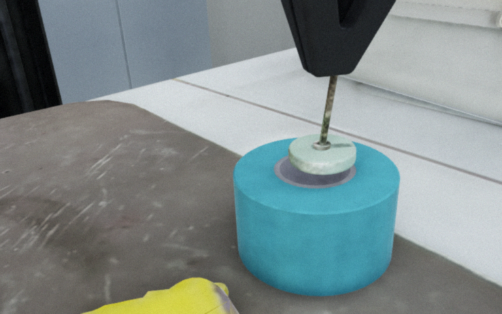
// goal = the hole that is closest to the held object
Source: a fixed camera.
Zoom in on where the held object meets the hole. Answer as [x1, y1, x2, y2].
[230, 40, 420, 230]
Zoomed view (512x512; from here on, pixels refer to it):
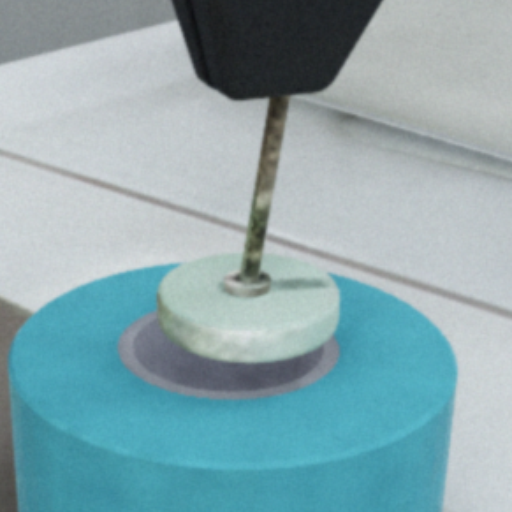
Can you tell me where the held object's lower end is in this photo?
[246, 320]
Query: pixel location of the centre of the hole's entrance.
[227, 345]
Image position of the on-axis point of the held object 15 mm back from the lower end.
[248, 213]
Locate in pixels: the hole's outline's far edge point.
[228, 305]
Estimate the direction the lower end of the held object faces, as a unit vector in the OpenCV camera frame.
[0.06, 0.89, 0.46]
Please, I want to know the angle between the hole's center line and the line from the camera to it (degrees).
63
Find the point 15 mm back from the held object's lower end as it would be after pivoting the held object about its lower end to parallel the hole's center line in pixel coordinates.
[249, 211]
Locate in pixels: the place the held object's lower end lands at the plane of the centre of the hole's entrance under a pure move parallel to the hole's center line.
[245, 358]
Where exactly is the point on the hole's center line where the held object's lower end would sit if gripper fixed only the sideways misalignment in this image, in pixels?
[227, 308]
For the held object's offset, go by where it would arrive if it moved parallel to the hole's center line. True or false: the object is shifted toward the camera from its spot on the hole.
True
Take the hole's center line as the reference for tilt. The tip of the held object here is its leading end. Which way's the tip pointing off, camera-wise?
Away from the camera.
